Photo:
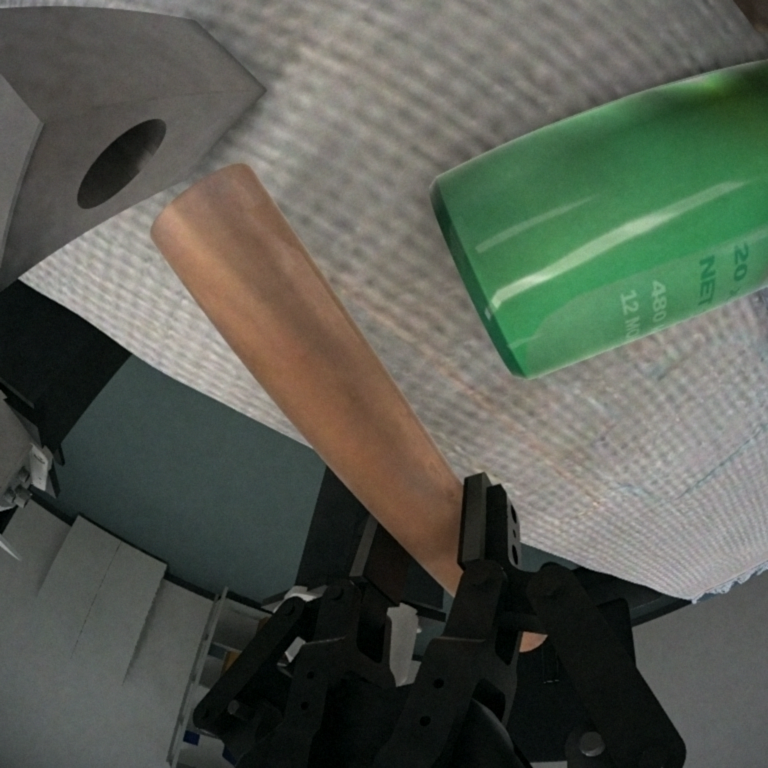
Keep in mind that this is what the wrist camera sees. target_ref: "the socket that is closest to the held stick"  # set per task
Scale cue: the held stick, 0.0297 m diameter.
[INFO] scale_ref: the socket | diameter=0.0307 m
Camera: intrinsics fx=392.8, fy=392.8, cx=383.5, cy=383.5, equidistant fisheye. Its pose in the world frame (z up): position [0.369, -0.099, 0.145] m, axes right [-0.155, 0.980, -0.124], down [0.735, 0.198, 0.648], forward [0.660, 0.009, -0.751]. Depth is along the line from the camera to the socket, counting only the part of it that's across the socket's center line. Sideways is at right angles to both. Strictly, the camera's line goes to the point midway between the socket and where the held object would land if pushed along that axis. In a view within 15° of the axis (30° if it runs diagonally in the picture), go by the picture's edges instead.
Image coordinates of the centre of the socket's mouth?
(122, 164)
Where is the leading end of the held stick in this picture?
(196, 197)
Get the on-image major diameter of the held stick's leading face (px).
121
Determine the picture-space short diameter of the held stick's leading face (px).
26
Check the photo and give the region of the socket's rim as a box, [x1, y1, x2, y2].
[77, 118, 166, 209]
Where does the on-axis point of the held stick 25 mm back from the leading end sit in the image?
(252, 277)
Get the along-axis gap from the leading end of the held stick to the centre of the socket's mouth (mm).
23
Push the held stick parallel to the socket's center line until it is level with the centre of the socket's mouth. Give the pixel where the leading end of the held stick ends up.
(139, 137)
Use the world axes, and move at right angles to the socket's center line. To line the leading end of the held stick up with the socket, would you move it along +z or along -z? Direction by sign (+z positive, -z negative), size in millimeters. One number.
1
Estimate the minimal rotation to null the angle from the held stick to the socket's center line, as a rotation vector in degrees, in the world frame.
[-4, 4, 6]
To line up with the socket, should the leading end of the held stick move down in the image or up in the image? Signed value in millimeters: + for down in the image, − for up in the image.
8
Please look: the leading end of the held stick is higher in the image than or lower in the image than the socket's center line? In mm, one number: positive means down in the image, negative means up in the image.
-8
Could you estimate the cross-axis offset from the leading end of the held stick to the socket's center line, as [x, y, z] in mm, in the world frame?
[6.7, -6.2, 0.6]
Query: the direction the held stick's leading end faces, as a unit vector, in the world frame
[-0.75, -0.65, -0.11]
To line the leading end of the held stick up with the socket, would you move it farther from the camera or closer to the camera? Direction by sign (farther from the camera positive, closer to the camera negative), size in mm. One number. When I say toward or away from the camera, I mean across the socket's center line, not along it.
5
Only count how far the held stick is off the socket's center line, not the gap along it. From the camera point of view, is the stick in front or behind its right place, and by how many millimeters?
In front, 5 mm
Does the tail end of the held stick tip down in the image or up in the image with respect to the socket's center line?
down
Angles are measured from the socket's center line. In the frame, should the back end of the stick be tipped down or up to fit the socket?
up
